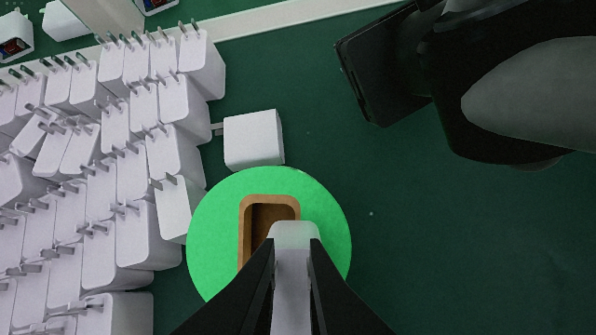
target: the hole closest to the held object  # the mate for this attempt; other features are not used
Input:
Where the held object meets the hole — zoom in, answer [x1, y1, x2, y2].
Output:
[190, 105, 420, 335]
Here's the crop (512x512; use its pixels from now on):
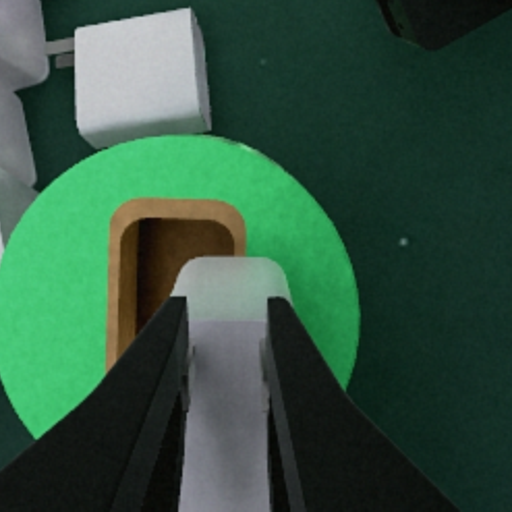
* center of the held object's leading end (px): [231, 357]
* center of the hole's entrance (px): [175, 320]
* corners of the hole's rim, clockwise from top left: [120, 216], [235, 220], [229, 424], [115, 421]
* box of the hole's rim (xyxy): [115, 216, 235, 424]
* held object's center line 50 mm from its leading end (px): [227, 459]
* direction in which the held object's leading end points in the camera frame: [0.00, -0.04, 1.00]
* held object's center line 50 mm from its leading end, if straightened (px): [228, 451]
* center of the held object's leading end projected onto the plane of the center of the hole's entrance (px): [232, 346]
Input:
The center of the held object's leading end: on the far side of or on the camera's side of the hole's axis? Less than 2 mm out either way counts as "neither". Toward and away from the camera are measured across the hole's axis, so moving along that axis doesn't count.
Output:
far side
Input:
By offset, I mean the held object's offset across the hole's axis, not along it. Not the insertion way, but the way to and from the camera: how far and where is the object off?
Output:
4.0 mm too far from the camera
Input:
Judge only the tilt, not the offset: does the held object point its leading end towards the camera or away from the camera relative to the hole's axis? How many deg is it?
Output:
towards, 2°
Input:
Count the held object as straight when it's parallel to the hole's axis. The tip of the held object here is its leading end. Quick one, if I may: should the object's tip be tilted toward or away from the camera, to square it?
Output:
Away
